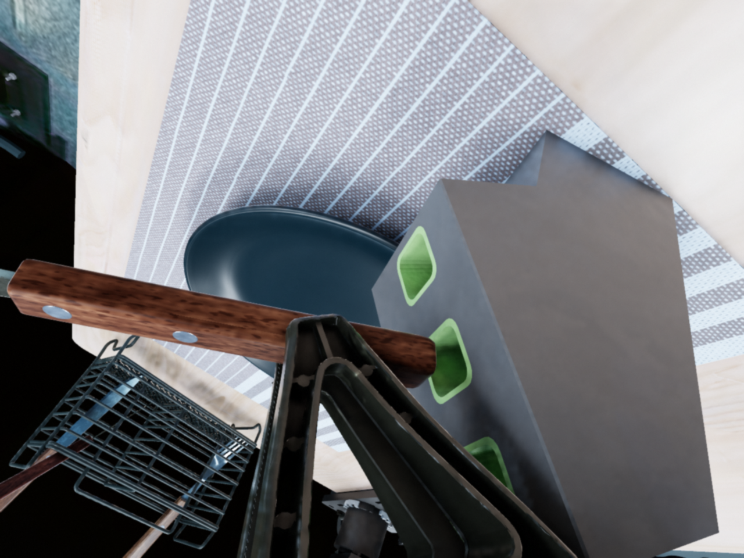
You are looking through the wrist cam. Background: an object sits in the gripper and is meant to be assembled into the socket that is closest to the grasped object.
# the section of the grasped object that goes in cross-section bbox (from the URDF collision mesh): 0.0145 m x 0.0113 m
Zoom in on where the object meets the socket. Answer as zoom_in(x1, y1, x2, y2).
zoom_in(370, 290, 520, 440)
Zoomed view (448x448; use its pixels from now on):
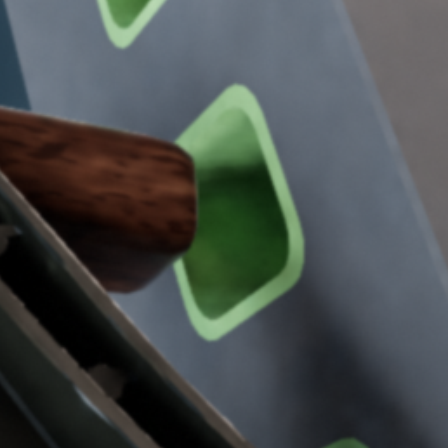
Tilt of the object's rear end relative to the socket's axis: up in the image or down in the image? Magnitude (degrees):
Up, 15.1°
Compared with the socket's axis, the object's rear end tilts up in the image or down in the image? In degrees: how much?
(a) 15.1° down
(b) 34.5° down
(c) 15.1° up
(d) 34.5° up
c
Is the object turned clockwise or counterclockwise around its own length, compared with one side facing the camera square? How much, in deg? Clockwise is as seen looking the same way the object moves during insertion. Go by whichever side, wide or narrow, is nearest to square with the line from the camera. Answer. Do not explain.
Counterclockwise, 26.3°
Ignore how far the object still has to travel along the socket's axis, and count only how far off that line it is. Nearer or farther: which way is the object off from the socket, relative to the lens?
Nearer
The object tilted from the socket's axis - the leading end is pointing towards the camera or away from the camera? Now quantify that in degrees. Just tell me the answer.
Towards, 5.6°
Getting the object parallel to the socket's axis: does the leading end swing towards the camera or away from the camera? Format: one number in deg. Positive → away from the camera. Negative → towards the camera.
5.6
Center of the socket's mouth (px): [221, 215]
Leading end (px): [171, 223]
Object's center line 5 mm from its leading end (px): [120, 213]
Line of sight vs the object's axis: 67.6°
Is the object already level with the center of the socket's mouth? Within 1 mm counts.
No
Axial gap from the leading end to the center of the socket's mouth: 9.6 mm
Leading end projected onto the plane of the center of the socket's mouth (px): [259, 214]
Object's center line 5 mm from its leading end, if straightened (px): [122, 228]
